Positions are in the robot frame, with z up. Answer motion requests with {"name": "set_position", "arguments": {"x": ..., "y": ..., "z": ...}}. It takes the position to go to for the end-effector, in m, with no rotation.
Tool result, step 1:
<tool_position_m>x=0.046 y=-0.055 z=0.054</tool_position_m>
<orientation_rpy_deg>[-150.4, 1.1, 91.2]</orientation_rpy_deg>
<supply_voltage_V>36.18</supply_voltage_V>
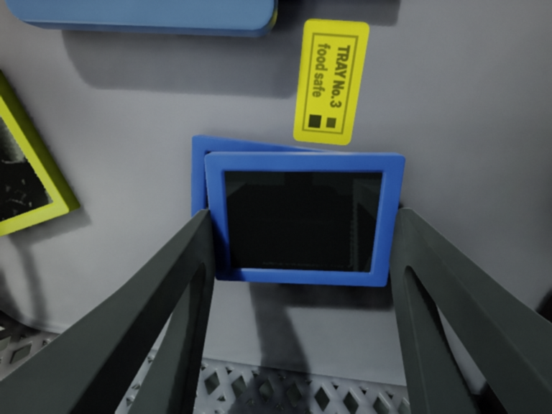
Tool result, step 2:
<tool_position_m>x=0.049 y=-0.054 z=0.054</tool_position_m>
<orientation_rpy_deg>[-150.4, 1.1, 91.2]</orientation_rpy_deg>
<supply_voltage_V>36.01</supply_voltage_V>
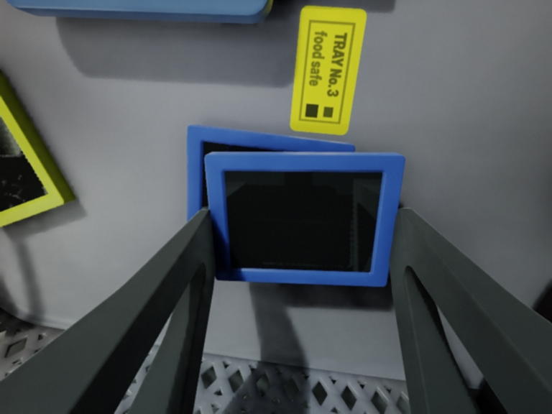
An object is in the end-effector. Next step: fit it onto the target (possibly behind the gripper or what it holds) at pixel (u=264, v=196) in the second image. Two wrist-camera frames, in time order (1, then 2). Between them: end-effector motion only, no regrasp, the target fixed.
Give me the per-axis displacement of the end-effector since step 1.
x=0.003 y=0.001 z=0.000
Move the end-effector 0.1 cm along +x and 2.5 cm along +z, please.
{"name": "set_position", "arguments": {"x": 0.050, "y": -0.054, "z": 0.079}}
